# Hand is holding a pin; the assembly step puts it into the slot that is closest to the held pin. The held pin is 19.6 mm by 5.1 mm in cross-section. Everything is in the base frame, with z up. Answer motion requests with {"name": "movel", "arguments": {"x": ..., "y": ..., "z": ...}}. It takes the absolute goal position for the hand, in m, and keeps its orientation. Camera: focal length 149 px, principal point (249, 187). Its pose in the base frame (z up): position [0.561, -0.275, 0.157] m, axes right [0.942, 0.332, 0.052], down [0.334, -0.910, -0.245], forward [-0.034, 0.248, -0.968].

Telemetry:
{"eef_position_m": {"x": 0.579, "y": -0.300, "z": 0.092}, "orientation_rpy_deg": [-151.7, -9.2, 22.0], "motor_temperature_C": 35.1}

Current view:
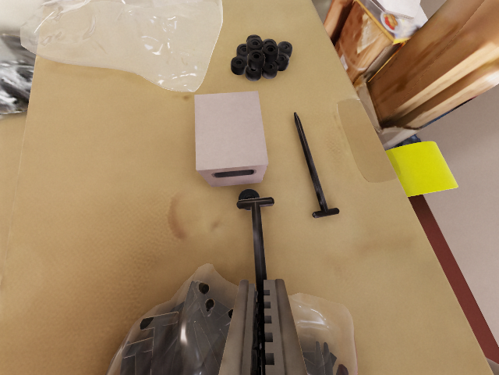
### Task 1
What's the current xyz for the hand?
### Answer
{"x": 0.579, "y": -0.300, "z": 0.092}
